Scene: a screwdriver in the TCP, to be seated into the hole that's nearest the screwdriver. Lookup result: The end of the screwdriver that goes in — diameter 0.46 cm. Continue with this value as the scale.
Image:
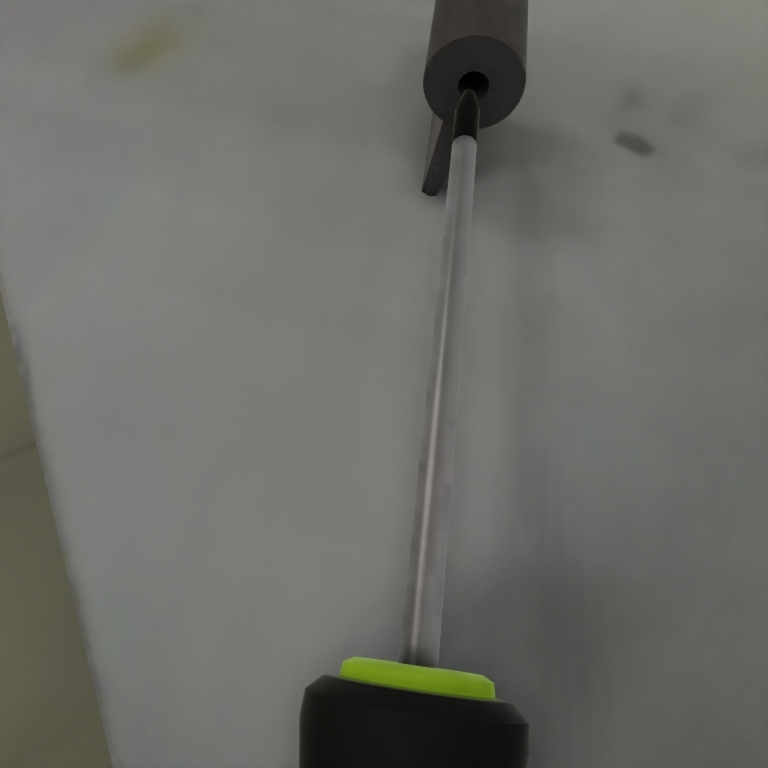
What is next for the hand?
Move the screwdriver 0.7 mm to the right and 7.1 mm away from the viewer. Then guide it straight in.

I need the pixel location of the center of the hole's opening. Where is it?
x=473, y=86

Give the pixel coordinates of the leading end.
x=469, y=91

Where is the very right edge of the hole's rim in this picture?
x=489, y=86

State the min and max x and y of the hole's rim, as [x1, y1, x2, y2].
[457, 71, 489, 100]

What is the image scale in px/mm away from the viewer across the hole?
4.4

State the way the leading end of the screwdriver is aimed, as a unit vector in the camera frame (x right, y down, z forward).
[0.13, -0.89, 0.44]

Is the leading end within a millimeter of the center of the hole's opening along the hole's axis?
no

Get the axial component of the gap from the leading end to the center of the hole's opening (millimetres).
11.9 mm

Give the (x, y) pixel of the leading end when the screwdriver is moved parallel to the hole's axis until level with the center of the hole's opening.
x=473, y=52

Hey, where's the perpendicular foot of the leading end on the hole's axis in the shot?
x=469, y=124
